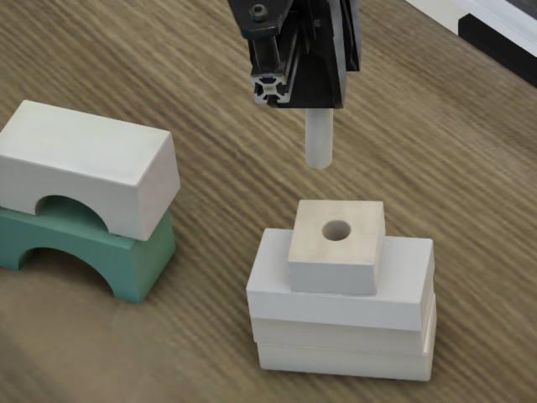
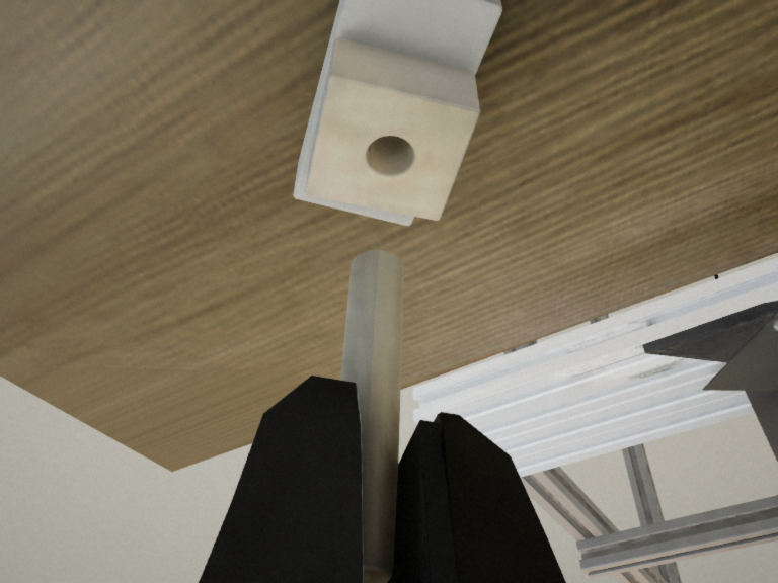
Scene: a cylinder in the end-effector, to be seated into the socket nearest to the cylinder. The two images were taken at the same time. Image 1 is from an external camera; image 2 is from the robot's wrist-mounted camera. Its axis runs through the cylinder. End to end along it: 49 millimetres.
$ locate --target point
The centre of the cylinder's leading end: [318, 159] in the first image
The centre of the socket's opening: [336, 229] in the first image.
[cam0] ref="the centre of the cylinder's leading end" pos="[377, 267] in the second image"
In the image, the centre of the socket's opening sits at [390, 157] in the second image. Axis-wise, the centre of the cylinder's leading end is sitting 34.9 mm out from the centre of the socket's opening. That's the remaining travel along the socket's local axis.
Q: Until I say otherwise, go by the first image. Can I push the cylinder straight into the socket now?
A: No. Tilt the cylinder's tail end 5 deg left, pivoting on its leading end. Shift the cylinder 3.4 mm right and 2.1 mm away from the camera. Then push it straight in.
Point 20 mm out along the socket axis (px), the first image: [331, 187]
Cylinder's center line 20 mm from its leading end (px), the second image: [371, 371]
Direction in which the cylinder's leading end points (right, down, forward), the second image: [0.04, -0.79, 0.61]
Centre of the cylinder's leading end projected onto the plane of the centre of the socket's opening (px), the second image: [380, 142]
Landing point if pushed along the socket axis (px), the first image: [326, 235]
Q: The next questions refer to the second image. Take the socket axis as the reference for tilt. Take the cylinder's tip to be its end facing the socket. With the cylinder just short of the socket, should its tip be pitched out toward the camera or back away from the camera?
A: Back away from the camera
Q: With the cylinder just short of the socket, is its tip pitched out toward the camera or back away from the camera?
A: Out toward the camera
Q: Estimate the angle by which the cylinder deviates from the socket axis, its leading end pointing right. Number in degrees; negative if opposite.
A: +2
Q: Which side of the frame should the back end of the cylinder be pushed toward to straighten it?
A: Right
